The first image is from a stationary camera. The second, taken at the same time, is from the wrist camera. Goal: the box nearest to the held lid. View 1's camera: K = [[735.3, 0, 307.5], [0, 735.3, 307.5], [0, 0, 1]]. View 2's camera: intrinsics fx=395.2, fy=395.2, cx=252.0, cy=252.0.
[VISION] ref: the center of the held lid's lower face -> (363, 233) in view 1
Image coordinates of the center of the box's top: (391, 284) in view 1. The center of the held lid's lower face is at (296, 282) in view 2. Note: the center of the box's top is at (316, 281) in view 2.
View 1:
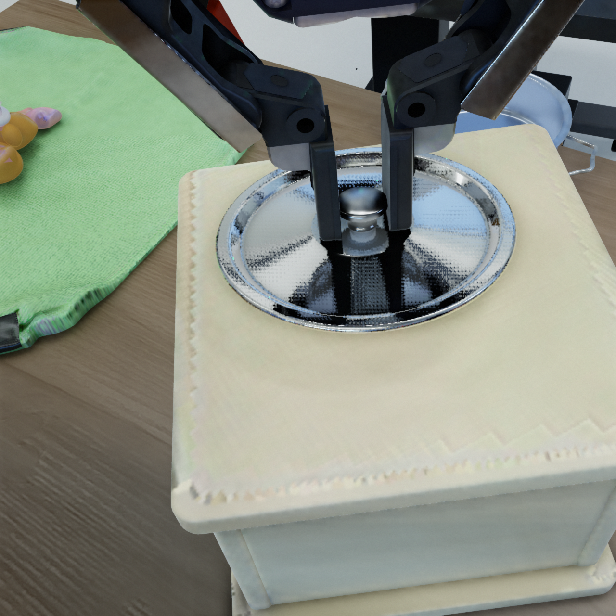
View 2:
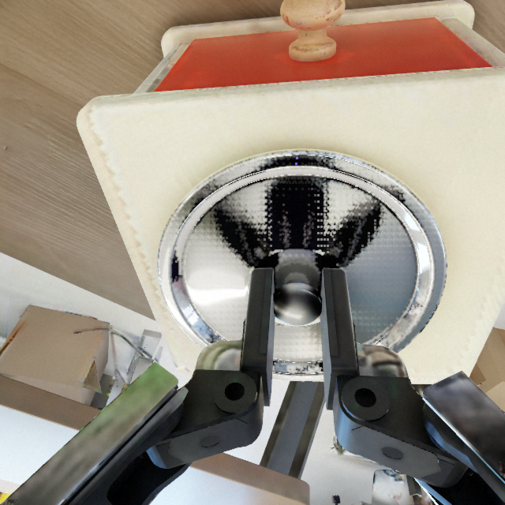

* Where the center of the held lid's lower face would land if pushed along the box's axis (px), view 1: (364, 259)
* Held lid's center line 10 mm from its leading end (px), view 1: (361, 209)

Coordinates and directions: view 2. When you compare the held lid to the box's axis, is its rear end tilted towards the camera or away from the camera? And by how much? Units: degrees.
Towards, 8°

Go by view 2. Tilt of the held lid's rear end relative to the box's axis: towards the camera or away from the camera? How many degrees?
Towards, 8°
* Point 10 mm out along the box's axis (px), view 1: (391, 264)
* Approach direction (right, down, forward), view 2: [0.09, -0.66, 0.74]
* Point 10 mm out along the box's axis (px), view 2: (316, 300)
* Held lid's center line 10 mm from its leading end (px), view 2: (296, 300)

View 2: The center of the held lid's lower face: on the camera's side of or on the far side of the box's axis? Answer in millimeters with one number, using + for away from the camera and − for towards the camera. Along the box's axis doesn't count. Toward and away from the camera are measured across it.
-12.8
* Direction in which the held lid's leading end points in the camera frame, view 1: [0.10, 0.73, 0.67]
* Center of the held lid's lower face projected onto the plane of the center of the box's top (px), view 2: (296, 258)
